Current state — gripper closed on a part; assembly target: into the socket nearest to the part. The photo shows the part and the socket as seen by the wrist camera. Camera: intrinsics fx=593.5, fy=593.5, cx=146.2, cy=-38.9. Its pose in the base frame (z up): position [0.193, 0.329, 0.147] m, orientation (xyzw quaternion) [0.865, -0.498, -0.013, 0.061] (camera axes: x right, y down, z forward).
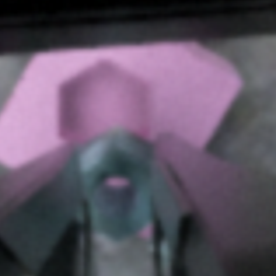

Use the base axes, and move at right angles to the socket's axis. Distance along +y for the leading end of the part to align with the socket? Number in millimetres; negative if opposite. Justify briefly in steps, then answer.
Move right ≈ -3.4 mm, along [0.45, -0.89, 0.00]
Move farther from the camera ≈ -5.8 mm, along [-0.89, -0.45, 0.00]
y: -3.4 × -0.89 + -5.8 × -0.45 = 5.6 mm
So: 5.6
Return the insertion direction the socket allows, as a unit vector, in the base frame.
[0.00, 0.00, -1.00]
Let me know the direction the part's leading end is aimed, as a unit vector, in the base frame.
[0.05, 0.01, -1.00]
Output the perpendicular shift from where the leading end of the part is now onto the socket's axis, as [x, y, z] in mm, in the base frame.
[3.6, 5.6, 0.0]
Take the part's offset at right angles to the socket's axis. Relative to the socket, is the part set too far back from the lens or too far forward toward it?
Too far back from the lens, 5.8 mm.
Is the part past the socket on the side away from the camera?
Yes
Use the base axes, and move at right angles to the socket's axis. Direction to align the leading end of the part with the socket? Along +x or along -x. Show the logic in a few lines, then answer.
Move right ≈ -3.4 mm, along [0.45, -0.89, 0.00]
Move farther from the camera ≈ -5.8 mm, along [-0.89, -0.45, 0.00]
x: -3.4 × 0.45 + -5.8 × -0.89 = 3.6 mm
So: +x
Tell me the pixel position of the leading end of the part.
(117, 167)
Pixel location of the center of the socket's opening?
(104, 110)
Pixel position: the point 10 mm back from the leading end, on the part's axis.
(116, 195)
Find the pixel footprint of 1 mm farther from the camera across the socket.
4.4
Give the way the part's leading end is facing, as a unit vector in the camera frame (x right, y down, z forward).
[-0.03, -0.16, 0.99]
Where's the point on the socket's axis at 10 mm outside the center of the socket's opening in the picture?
(102, 128)
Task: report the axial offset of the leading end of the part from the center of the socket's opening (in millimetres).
14.6
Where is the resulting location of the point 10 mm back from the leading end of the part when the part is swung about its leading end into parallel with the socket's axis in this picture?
(117, 193)
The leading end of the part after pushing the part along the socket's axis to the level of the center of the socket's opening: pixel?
(118, 136)
